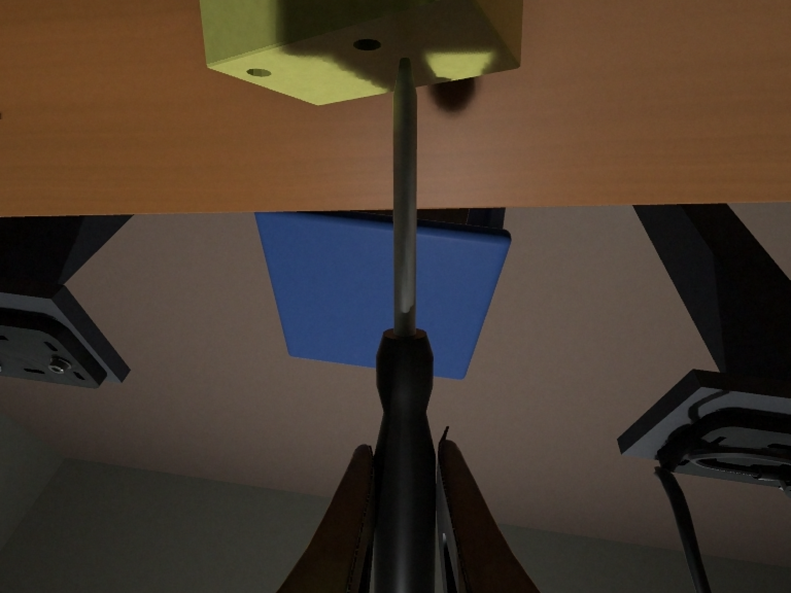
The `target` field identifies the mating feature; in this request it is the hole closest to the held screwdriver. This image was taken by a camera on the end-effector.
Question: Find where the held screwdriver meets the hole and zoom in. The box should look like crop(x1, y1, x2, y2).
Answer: crop(300, 10, 550, 260)
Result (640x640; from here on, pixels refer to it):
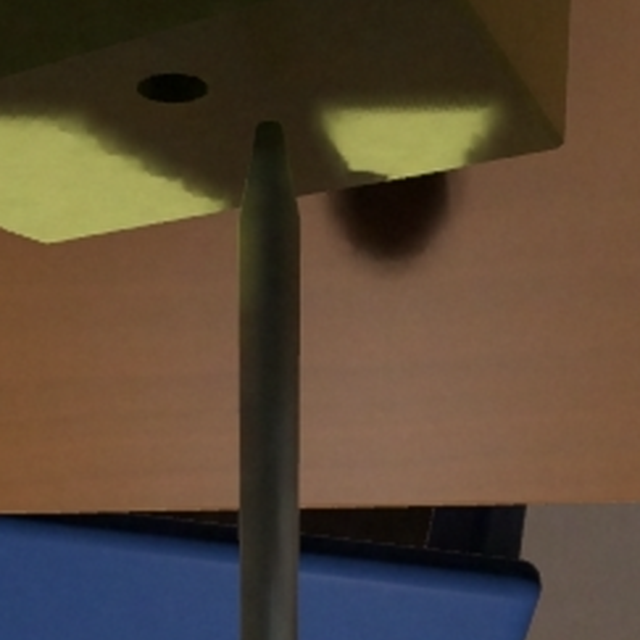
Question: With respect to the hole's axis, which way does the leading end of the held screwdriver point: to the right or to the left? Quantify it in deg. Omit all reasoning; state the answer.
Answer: 1° right
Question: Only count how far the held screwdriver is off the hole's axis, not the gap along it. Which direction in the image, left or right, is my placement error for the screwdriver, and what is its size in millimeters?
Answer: Right, 7 mm
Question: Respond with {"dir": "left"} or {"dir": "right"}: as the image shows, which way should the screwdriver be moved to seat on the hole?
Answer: {"dir": "left"}
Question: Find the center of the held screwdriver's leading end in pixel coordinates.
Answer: (269, 126)
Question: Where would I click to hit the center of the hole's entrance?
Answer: (172, 88)
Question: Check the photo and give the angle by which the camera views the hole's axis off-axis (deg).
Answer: 70
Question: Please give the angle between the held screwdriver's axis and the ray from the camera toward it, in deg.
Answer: 70
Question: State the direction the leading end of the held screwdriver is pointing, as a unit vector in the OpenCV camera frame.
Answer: [0.00, -0.98, -0.20]
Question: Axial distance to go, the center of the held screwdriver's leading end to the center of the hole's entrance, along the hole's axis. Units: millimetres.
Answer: 3 mm
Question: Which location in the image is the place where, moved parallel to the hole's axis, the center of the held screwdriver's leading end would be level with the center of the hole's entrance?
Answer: (268, 87)
